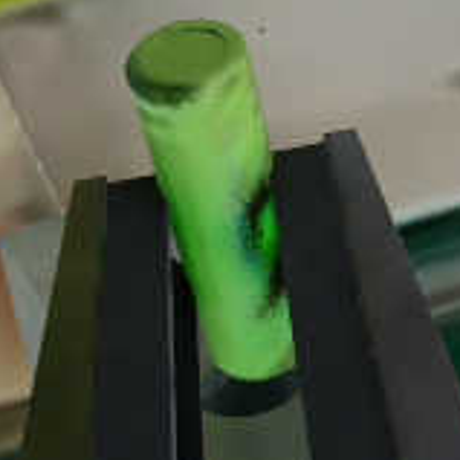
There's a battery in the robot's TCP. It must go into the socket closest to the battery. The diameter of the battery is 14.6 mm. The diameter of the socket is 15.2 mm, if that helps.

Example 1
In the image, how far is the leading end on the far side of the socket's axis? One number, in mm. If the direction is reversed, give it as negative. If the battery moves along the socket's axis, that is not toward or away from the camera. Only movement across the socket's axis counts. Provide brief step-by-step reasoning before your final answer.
Leading end at [259, 340], socket at [248, 384]
Gap along the axis ≈ 4.0 mm
Pushed straight in, it lands at [264, 365]
Its miss has a component of 16.1 px away from the camera
Scale that way ≈ 3.79 px/mm
Offset = 16.1 / 3.79 = 4.2 mm
Final answer: 4.2
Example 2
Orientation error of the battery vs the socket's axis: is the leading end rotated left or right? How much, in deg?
right, 2°
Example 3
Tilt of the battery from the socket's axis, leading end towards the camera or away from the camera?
away
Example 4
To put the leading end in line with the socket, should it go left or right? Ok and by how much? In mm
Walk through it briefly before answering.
Leading end at [259, 340], socket at [248, 384]
Gap along the axis ≈ 4.0 mm
Pushed straight in, it lands at [264, 365]
Its miss has a component of 19.7 px right
Scale that way ≈ 7.15 px/mm
Offset = 19.7 / 7.15 = 2.8 mm
Final answer: left, 2.8 mm
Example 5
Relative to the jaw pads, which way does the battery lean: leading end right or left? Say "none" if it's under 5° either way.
none
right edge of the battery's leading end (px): [310, 328]
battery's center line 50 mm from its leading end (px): [188, 66]
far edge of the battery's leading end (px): [250, 301]
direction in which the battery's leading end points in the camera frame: [0.19, 0.79, 0.58]
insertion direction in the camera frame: [0.19, 0.95, 0.25]
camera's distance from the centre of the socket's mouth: 17.9 cm
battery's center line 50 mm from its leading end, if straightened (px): [191, 2]
